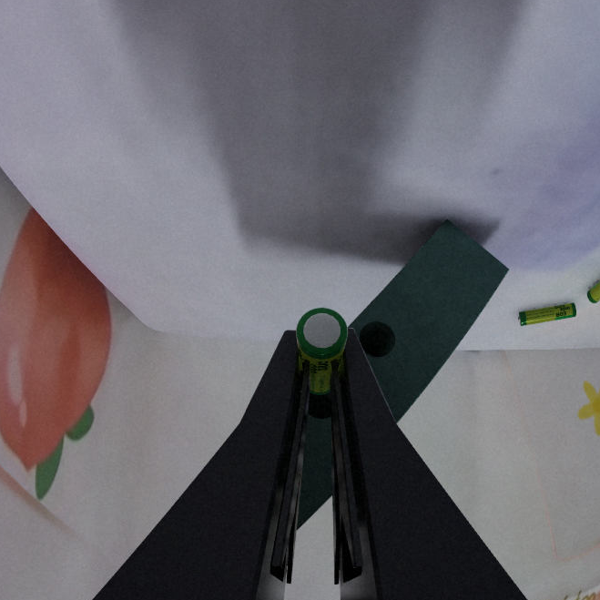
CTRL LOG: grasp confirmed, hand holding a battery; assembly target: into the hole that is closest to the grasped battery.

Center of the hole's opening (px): (321, 399)
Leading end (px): (319, 379)
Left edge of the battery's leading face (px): (302, 379)
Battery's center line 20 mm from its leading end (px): (320, 361)
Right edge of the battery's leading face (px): (336, 379)
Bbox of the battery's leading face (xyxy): [302, 363, 336, 395]
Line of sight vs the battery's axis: 12.8°
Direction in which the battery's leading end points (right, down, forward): [0.01, 0.50, 0.87]
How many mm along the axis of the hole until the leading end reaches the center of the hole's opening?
Hard to tell when looking along the axis: roughly 5 to 19 mm. A look from the side would help.
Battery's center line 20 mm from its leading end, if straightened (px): (325, 363)
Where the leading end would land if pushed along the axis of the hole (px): (316, 386)
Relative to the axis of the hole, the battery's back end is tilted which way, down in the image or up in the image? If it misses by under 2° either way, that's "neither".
neither
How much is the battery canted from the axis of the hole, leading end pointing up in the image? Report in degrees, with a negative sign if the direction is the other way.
-1.4
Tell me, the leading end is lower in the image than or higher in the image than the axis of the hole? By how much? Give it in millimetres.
4 mm higher
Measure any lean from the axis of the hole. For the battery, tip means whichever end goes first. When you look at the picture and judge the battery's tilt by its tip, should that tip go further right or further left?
The tip should go further left.
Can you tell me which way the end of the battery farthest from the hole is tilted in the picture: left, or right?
Left
